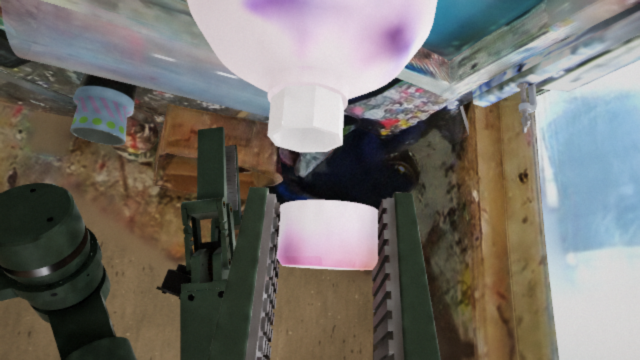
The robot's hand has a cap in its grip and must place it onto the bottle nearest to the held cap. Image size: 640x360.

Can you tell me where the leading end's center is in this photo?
(329, 209)

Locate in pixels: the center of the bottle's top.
(305, 140)

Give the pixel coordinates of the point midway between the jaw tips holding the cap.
(328, 220)

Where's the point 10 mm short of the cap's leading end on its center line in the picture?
(327, 245)

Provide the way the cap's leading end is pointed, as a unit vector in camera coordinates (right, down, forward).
[0.05, -0.96, 0.26]

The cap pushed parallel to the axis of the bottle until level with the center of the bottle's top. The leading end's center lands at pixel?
(332, 141)
